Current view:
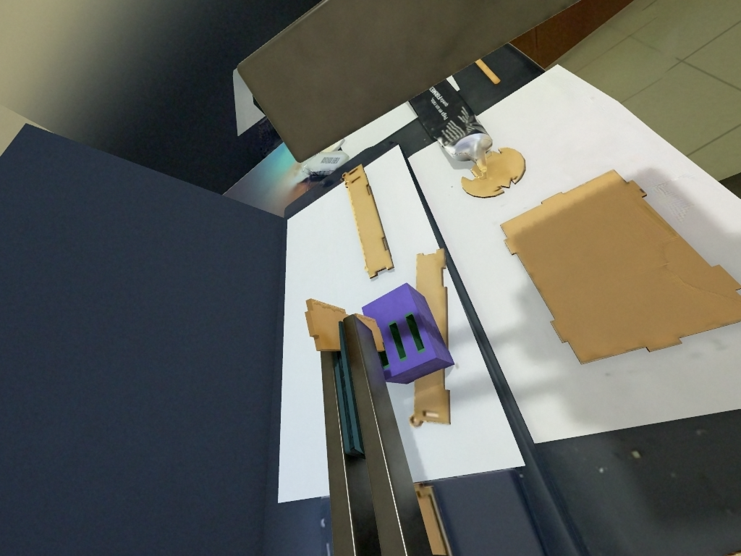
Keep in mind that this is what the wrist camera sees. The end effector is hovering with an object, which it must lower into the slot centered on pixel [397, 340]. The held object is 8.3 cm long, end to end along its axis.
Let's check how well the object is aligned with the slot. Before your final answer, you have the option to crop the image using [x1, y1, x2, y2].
[270, 260, 430, 420]
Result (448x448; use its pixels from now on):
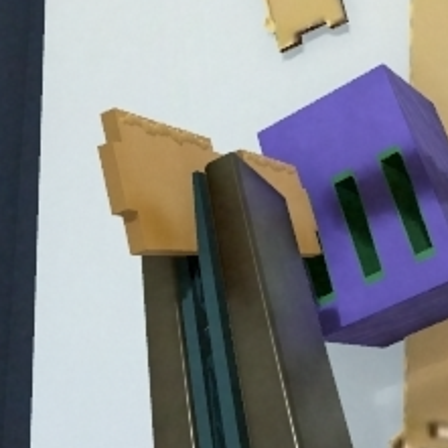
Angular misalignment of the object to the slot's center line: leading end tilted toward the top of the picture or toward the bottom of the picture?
Up
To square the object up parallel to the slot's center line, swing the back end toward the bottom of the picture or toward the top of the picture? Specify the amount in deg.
Up, 3°
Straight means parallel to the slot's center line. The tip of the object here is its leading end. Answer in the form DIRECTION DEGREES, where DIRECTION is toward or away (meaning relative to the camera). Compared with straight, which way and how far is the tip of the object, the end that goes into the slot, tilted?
away 13
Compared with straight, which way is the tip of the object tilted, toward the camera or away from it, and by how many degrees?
Away from the camera, 13°
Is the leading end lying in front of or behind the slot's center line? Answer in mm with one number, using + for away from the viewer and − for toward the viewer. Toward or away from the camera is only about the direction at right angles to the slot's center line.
12.3
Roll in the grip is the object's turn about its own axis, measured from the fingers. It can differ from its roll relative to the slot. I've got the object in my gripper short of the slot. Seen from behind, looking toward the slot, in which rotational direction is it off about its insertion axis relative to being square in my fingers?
Clockwise
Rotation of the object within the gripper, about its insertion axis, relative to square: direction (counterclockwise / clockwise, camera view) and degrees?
clockwise, 4°
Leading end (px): [307, 211]
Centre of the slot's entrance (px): [358, 224]
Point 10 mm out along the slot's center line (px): [338, 216]
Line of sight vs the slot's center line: 28°
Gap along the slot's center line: 3.2 mm
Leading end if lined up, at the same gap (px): [352, 222]
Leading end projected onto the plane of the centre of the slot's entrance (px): [313, 213]
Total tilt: 13°
